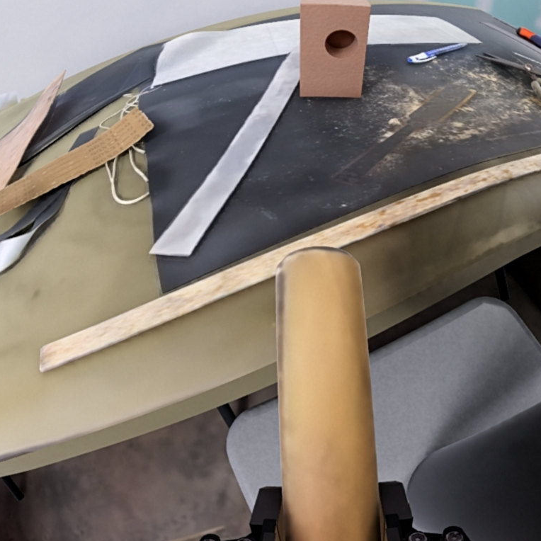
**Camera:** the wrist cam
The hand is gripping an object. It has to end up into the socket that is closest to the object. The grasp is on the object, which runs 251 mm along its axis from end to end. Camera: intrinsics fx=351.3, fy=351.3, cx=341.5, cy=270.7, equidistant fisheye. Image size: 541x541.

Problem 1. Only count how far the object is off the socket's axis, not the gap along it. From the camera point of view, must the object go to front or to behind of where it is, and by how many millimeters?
To behind, 12 mm
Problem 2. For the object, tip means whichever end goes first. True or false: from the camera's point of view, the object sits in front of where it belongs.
True
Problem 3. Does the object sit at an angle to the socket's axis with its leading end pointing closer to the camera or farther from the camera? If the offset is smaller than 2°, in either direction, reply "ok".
closer
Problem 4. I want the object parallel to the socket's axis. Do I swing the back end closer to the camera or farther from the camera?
closer
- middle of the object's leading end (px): (318, 261)
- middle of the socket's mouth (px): (341, 44)
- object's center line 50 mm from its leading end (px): (323, 394)
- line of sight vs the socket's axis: 19°
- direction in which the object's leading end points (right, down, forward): [-0.06, -0.90, 0.43]
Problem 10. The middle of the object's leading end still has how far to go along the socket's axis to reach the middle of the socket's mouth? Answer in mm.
Unclear from this far: about 263 to 302 mm. A closer look would help.
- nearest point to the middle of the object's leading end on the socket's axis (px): (378, 273)
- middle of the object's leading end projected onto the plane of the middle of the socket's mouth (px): (316, 35)
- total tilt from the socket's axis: 9°
